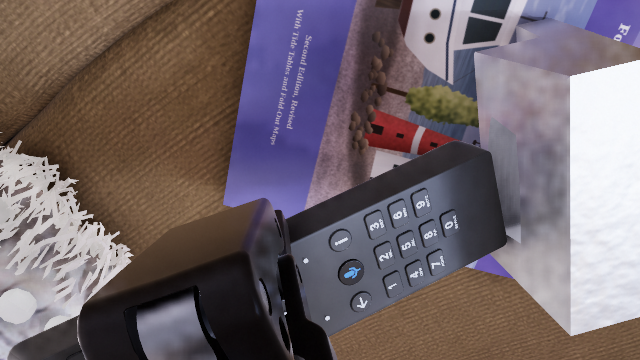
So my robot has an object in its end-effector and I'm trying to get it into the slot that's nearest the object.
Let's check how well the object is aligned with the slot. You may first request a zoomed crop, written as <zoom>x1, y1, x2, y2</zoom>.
<zoom>250, 30, 580, 360</zoom>
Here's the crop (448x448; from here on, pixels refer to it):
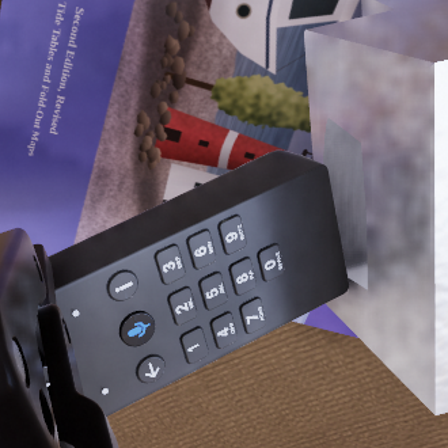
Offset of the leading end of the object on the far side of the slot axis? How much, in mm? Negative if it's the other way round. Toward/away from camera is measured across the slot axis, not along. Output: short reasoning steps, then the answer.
Leading end at [318, 216], slot at [344, 205]
Gap along the axis ≈ 3.6 mm
Pushed straight in, it lands at [329, 214]
Its miss has a component of 16.6 px to the far side
Scale that way ≈ 1.43 px/mm
Offset = 16.6 / 1.43 = 11.6 mm
=> 11.6
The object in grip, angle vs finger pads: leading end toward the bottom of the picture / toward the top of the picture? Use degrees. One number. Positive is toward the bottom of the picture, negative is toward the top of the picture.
0
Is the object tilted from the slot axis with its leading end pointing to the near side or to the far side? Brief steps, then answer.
If it were straight, the object would be seen about 68° from end-on
It's seen about 61° from end-on
Its back end leans 68 - 61 = 7° to the near side, so its leading end points to the far side
=> Far side
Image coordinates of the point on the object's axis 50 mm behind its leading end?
[174, 287]
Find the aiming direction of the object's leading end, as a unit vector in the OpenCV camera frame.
[0.89, -0.40, 0.22]
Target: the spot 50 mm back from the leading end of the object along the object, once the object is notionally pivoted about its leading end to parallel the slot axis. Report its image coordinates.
[158, 256]
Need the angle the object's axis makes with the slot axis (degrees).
13 degrees
